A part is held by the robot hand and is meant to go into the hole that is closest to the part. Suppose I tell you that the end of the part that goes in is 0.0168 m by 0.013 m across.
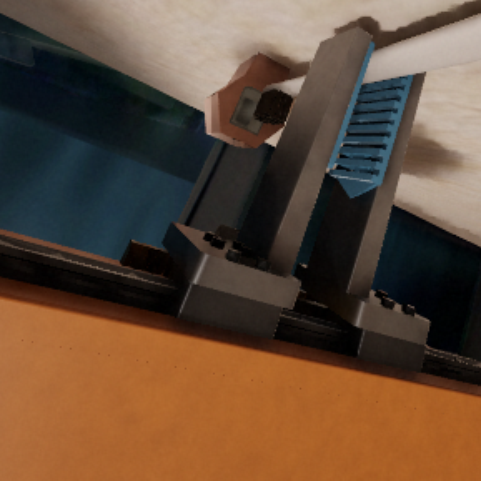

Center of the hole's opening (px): [252, 110]
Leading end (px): [265, 107]
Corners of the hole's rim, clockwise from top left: [246, 86], [273, 100], [257, 133], [230, 120]
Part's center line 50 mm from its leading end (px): [315, 93]
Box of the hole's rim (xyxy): [230, 86, 273, 133]
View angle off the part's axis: 24°
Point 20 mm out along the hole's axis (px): [262, 107]
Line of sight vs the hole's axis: 15°
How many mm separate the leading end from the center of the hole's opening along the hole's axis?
Hard to tell from this far: probably 0 to 23 mm. A closer look would help.
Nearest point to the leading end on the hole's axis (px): [262, 107]
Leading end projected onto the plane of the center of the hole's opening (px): [254, 109]
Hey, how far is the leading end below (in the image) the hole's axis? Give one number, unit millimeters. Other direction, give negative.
0.0
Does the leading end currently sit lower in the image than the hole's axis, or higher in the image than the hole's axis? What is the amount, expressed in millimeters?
0.0 mm
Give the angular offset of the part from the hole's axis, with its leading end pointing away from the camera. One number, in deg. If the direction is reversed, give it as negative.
-7
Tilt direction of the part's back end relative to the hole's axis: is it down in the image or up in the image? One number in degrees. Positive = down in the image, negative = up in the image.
-1
